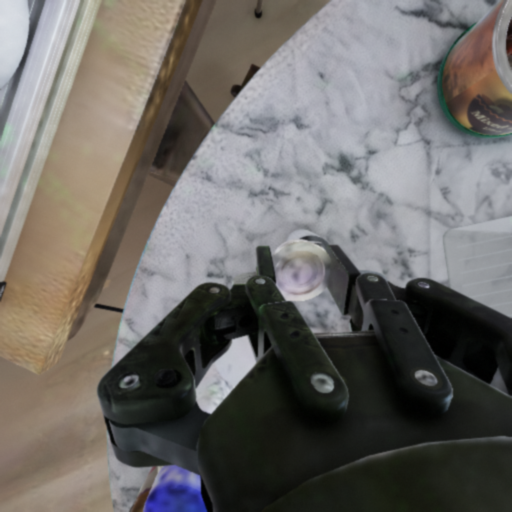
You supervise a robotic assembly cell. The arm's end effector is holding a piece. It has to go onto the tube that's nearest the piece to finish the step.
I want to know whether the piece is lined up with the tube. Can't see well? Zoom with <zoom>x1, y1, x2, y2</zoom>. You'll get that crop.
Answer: <zoom>220, 200, 350, 330</zoom>
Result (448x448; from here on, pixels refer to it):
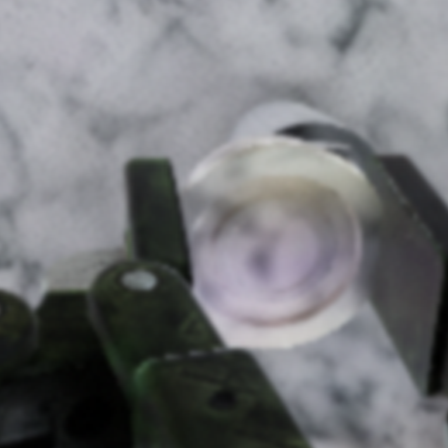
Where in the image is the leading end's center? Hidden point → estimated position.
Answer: (262, 214)
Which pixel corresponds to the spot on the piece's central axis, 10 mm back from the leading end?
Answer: (272, 244)
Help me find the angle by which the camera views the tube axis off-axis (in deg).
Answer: 11.0 degrees
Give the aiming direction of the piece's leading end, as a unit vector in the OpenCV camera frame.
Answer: [-0.02, -0.45, 0.89]
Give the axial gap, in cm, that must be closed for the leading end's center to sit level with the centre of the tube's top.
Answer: Can't tell exactly from nearly end-on: probably 0.20 to 2.10 cm. A side view would help.
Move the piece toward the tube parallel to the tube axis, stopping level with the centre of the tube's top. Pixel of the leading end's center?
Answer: (259, 206)
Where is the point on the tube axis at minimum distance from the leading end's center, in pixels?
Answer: (327, 220)
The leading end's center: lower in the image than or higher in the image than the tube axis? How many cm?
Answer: higher, 0.08 cm
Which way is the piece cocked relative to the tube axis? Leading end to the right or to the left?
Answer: left
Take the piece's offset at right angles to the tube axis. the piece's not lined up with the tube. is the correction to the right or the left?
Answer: to the right
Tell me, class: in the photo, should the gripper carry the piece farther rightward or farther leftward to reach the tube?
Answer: It should carry it farther rightward.
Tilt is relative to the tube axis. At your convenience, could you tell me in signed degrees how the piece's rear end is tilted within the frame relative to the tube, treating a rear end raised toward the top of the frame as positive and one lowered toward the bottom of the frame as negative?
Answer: -18.9°
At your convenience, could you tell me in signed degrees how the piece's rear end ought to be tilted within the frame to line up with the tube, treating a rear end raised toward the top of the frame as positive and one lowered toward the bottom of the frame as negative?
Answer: +18.9°
